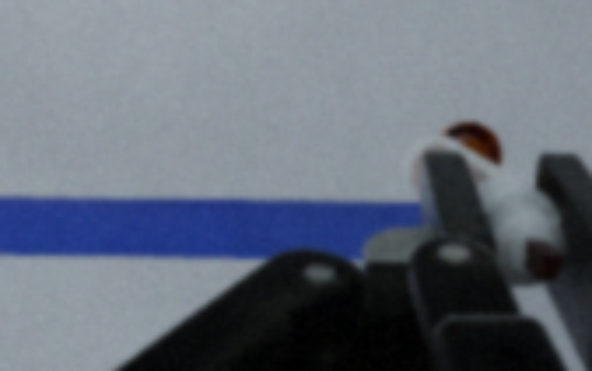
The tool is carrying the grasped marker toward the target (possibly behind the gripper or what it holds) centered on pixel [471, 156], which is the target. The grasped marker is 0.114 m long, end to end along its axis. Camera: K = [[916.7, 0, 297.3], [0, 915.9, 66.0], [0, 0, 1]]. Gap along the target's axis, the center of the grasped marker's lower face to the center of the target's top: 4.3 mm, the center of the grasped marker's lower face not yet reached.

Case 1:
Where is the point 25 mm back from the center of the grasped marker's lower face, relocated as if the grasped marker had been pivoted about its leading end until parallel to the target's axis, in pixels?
[446, 178]
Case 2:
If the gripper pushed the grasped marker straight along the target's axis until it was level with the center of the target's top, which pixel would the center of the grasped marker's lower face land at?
[435, 165]
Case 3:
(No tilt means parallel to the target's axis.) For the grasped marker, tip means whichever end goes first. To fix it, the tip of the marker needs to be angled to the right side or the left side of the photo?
It needs to be angled to the right side.
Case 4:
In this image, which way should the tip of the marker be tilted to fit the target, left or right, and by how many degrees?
Right, 3 degrees
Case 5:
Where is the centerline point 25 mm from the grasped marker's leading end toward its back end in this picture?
[451, 180]
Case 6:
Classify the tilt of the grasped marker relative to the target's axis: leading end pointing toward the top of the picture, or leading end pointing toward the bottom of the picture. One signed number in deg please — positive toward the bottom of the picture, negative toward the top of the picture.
-2
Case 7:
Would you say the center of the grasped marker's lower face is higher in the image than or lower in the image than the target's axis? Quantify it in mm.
2 mm lower
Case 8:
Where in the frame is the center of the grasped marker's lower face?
[436, 167]
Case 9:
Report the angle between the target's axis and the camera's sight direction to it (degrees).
9
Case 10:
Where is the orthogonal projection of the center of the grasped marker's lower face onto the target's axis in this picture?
[473, 158]
